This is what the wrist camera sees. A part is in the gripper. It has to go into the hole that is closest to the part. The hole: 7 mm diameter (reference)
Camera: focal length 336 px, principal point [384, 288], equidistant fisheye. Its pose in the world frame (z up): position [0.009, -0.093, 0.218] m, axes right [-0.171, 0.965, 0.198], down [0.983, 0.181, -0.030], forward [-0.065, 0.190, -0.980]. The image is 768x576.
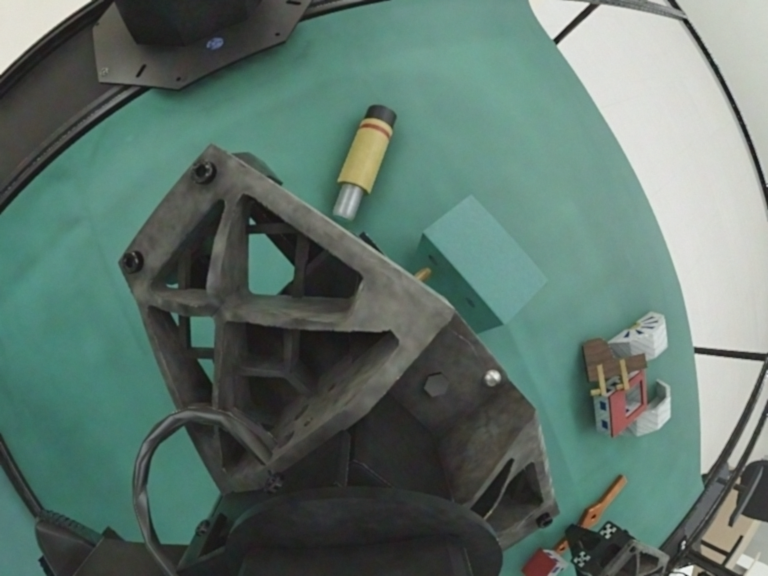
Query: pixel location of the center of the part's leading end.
[429, 269]

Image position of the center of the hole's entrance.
[432, 260]

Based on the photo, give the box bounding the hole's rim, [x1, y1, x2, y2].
[428, 254, 437, 265]

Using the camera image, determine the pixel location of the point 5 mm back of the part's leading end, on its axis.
[422, 276]

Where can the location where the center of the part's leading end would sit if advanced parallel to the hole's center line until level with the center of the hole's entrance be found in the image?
[436, 264]

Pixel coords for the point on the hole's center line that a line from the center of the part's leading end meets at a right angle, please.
[426, 265]

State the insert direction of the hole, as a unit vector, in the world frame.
[-0.75, 0.66, 0.00]

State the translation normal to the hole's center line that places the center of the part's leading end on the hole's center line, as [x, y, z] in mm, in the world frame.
[-1.9, -2.1, -0.3]

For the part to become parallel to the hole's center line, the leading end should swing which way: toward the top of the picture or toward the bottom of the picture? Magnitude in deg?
1° down

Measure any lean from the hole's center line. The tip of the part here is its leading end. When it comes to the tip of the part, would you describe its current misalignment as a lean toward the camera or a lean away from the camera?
Toward

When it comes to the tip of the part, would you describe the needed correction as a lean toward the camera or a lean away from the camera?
Away
